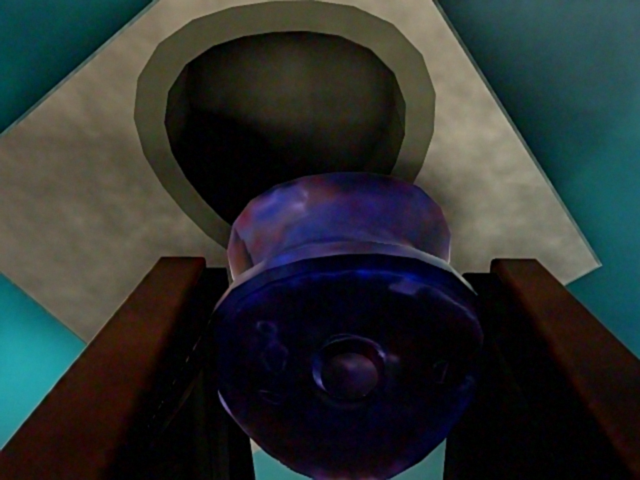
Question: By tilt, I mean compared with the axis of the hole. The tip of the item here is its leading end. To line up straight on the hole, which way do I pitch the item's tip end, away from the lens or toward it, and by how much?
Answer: Toward the lens, 7°

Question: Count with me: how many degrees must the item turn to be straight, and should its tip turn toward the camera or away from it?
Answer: 7 degrees, toward the camera.

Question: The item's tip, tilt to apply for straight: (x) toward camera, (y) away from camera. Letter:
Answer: x

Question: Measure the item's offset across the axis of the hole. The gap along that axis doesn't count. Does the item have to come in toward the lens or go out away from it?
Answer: in

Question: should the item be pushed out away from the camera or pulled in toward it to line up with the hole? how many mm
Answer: pulled in toward the camera, 11.7 mm

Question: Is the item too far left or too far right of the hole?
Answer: right

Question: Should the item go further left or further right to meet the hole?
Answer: left

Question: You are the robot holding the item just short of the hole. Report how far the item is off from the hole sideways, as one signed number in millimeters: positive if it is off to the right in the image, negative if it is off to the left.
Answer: +6.0 mm
